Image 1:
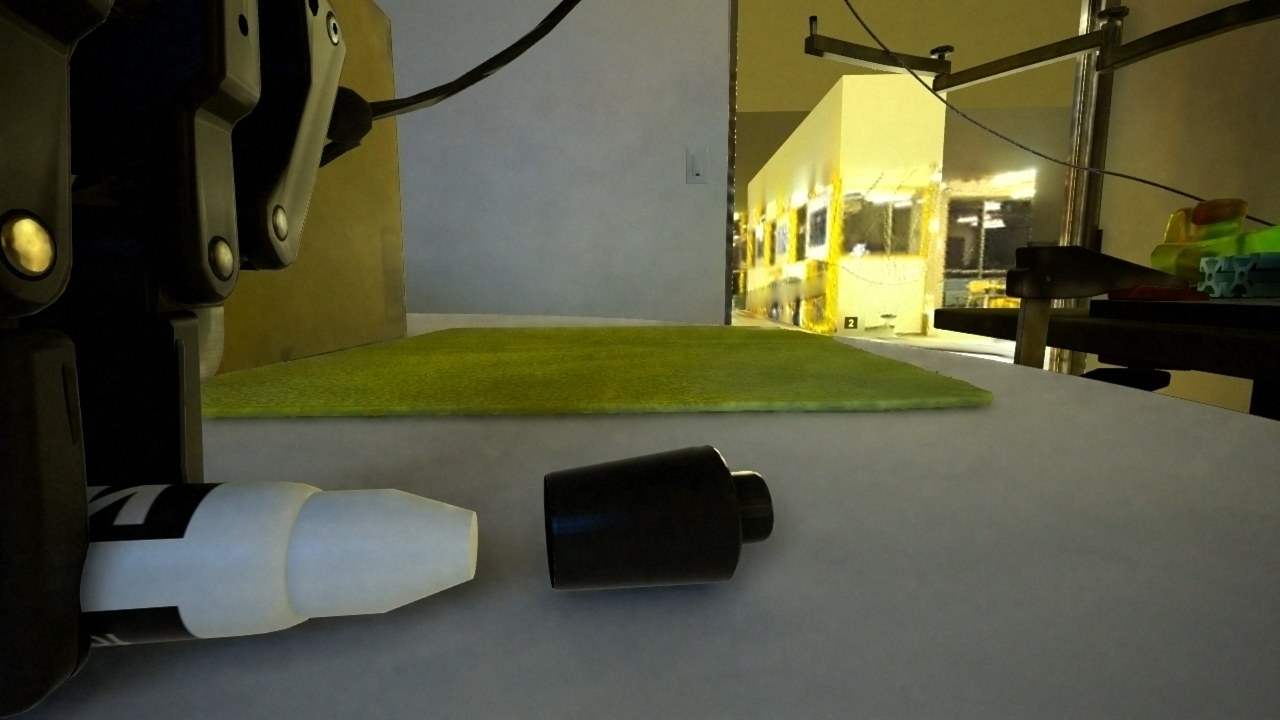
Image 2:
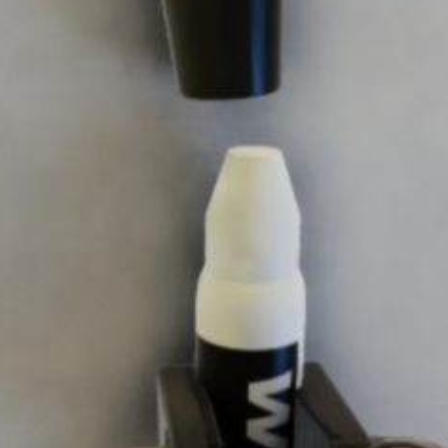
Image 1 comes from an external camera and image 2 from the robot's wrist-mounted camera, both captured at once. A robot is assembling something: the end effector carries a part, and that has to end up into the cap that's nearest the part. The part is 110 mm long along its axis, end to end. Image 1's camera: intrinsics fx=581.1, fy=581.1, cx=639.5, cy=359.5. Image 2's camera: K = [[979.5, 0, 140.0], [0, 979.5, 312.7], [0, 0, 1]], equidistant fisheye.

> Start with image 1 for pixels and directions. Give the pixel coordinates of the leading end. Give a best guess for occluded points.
[473, 544]
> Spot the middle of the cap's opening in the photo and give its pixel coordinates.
[551, 530]
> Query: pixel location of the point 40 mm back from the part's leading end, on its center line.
[113, 562]
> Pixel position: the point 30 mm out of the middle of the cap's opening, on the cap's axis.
[302, 559]
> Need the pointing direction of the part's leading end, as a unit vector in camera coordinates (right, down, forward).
[0.99, 0.00, 0.15]
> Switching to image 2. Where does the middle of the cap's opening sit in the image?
[230, 87]
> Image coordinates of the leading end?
[254, 151]
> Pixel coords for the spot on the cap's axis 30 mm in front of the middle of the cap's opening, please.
[242, 277]
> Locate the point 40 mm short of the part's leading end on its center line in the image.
[247, 394]
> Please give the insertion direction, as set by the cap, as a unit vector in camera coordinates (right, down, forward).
[-0.10, -0.91, -0.39]
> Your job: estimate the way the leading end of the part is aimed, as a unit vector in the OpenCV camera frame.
[-0.01, -0.93, -0.36]
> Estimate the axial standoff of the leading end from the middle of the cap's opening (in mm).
9.8 mm
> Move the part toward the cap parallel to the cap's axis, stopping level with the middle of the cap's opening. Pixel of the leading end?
[250, 86]
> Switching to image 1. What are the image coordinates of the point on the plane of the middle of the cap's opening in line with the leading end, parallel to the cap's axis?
[552, 535]
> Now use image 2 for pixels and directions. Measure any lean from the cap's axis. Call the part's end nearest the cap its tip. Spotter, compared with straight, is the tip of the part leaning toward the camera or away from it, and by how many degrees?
Away from the camera, 3°
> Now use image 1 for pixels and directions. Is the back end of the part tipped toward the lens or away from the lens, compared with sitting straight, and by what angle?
Away from the lens, 4°
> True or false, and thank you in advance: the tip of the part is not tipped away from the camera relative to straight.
True
